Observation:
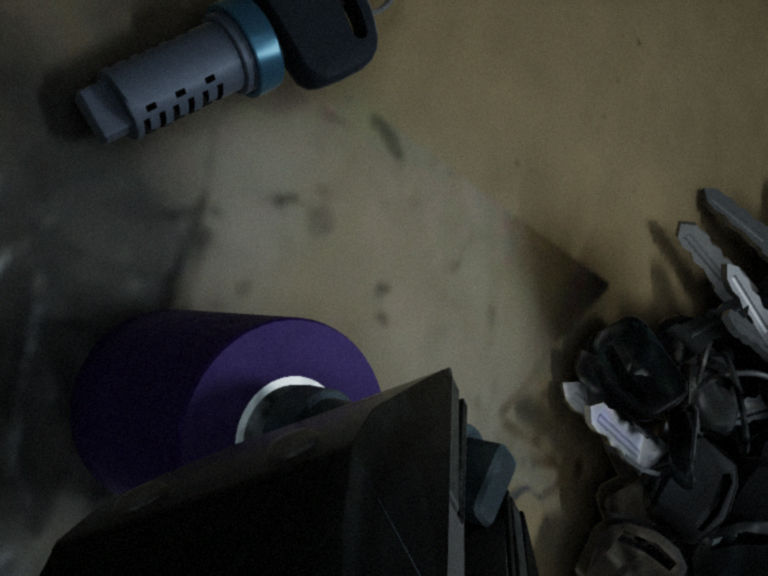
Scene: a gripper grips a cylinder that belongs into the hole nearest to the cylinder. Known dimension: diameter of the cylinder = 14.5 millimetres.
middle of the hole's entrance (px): (291, 439)
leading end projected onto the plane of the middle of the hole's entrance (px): (273, 431)
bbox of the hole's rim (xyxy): [243, 384, 336, 493]
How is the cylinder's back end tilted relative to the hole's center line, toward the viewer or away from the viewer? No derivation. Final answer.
away
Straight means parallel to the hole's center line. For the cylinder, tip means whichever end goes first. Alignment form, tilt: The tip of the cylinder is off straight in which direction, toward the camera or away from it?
The tip is off straight by 15° toward the camera.
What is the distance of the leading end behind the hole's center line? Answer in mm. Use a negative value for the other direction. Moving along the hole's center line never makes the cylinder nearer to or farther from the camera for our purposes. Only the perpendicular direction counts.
-3.3
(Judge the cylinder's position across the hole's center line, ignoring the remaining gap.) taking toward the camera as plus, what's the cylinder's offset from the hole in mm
+3.3 mm
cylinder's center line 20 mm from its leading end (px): (419, 467)
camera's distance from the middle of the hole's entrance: 12.9 cm
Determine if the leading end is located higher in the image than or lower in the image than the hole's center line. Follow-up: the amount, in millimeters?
higher, 0.3 mm
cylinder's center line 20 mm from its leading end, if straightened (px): (390, 463)
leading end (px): (297, 438)
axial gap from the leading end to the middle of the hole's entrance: 6.5 mm
